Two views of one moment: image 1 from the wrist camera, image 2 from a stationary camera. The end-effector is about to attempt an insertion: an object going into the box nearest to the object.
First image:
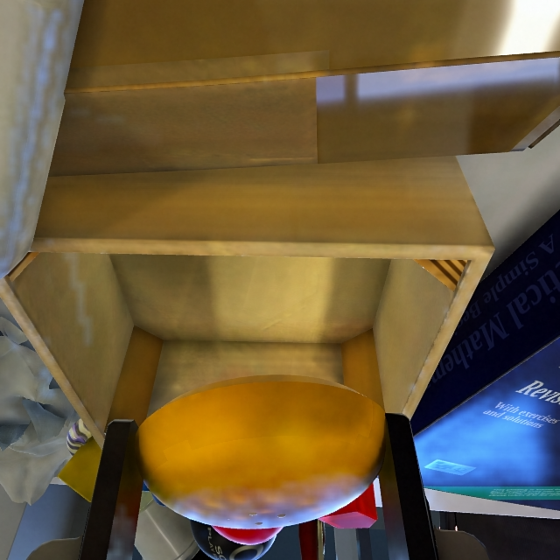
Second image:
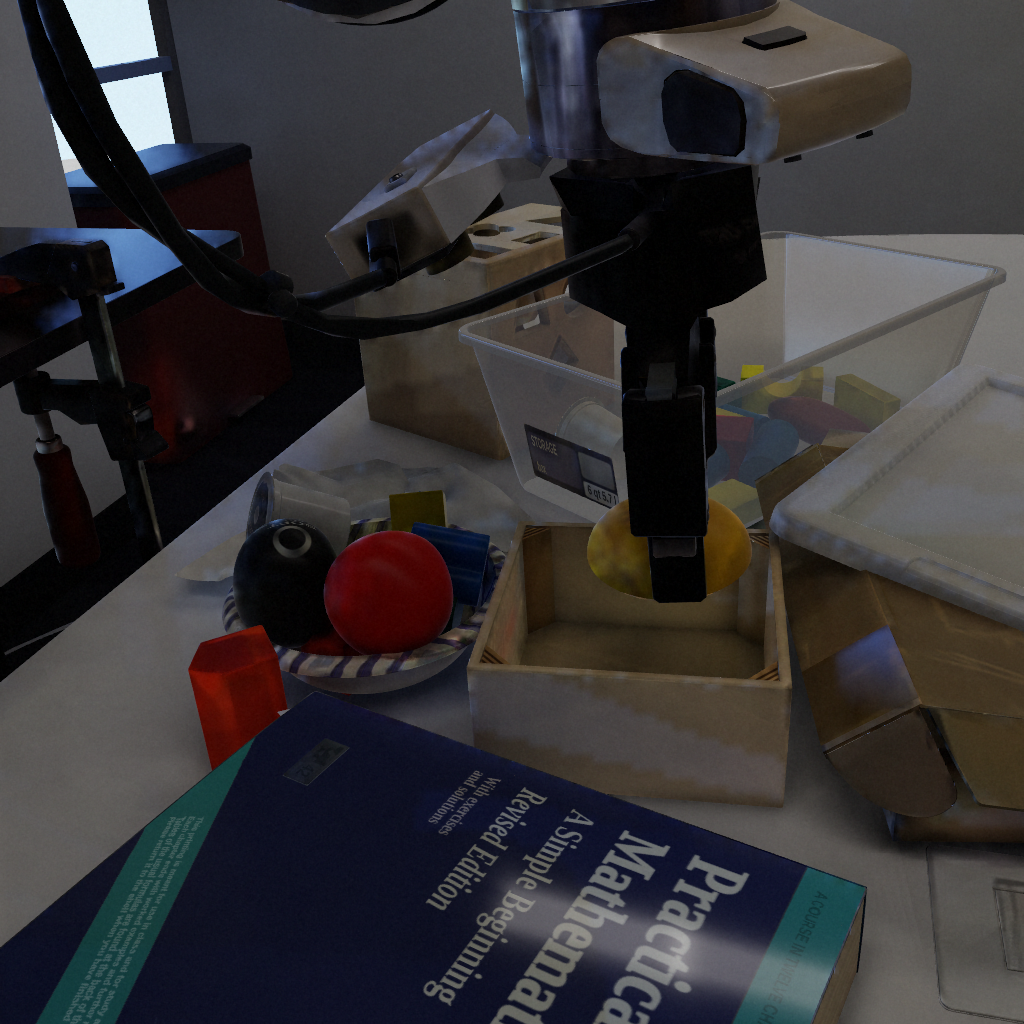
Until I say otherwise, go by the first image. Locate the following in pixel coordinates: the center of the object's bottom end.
(263, 429)

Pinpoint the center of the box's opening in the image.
(240, 380)

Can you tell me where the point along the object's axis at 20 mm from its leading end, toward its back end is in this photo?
(267, 502)

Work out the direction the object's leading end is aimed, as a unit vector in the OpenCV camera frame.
[-0.08, -0.76, 0.65]

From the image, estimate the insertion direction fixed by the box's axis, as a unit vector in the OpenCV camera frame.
[0.02, -0.74, 0.67]

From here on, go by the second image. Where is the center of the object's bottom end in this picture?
(668, 557)

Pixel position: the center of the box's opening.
(636, 592)

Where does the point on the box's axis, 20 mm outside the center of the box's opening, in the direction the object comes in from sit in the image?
(636, 554)

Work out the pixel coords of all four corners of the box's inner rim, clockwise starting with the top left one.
(525, 525), (769, 532), (779, 680), (477, 664)

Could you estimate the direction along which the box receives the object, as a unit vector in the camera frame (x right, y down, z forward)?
[0.06, 0.89, 0.46]

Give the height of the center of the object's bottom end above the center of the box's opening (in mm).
24.4 mm

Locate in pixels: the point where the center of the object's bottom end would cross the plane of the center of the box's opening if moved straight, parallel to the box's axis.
(668, 605)

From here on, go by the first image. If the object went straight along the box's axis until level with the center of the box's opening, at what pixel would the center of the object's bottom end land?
(266, 357)

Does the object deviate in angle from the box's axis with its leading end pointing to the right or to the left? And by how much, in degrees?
Left, 5 degrees

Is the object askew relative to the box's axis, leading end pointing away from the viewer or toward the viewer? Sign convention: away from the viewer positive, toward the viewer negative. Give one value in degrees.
-1

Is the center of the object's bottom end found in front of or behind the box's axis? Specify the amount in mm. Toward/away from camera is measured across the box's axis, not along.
In front, 15.5 mm

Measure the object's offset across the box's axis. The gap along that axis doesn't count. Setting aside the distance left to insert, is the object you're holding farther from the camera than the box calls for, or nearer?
Nearer

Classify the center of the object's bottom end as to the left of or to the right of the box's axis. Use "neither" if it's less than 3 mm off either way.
Right

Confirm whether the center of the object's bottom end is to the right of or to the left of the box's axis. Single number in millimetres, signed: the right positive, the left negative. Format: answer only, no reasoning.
8.2

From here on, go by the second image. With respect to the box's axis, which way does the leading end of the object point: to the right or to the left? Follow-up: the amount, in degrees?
Right, 2 degrees

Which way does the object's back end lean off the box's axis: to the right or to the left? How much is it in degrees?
Left, 2 degrees

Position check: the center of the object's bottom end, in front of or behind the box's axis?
In front

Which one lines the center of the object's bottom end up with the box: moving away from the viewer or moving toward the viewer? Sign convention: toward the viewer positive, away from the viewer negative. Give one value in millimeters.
-10.1
